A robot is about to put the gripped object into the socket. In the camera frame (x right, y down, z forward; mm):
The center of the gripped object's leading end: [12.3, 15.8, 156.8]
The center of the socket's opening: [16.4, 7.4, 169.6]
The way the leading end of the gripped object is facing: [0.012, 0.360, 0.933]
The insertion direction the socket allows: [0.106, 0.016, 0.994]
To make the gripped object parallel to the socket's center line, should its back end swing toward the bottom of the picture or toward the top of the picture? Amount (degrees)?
20° down

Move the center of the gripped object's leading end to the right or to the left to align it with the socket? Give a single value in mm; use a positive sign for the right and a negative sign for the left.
+2.7

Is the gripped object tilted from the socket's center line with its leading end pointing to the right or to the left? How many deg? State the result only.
5° left

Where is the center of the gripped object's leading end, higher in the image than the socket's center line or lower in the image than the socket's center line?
Lower
